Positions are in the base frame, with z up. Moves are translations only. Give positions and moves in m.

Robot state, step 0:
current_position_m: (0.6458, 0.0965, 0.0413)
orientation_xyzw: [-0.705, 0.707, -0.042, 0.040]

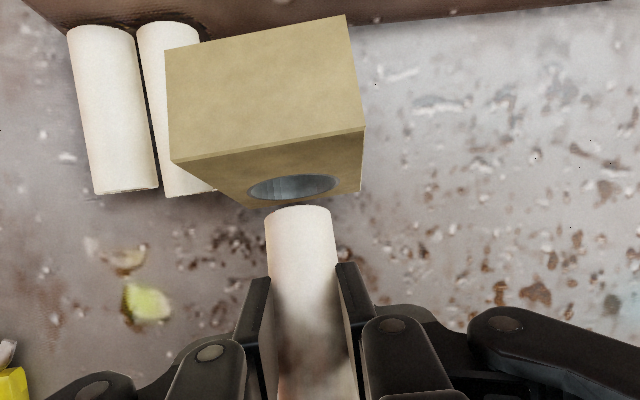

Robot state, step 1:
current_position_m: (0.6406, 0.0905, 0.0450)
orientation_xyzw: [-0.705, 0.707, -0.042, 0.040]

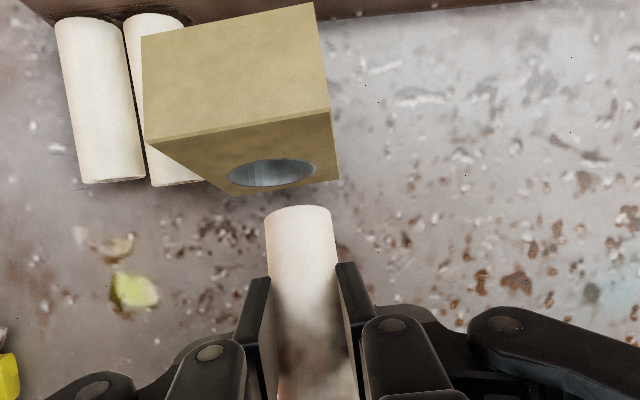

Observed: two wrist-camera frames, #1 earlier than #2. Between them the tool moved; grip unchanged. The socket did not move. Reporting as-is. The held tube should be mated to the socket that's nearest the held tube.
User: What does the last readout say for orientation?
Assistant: [-0.705, 0.707, -0.042, 0.040]

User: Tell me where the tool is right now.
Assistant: (0.6406, 0.0905, 0.0450)

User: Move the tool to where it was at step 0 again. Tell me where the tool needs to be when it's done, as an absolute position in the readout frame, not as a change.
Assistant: (0.6458, 0.0965, 0.0413)
